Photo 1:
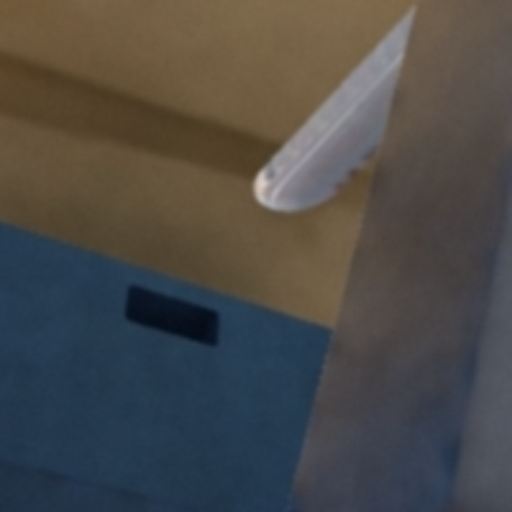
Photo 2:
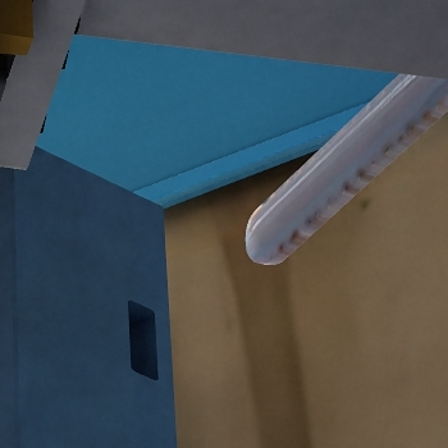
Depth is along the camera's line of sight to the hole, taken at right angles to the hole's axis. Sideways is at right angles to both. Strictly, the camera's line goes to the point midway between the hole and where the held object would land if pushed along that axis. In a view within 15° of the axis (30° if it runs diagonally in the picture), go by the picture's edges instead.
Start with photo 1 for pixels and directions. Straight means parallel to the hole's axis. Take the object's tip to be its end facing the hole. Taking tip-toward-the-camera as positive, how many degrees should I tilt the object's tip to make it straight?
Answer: 6 degrees
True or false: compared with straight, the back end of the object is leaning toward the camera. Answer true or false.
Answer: true
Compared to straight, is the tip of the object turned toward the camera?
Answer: No
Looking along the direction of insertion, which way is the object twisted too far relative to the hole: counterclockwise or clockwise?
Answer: counterclockwise
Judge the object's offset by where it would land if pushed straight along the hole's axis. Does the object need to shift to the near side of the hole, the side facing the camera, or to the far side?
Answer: far
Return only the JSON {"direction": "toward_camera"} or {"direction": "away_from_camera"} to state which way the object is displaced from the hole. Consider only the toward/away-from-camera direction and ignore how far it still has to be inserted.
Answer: {"direction": "toward_camera"}
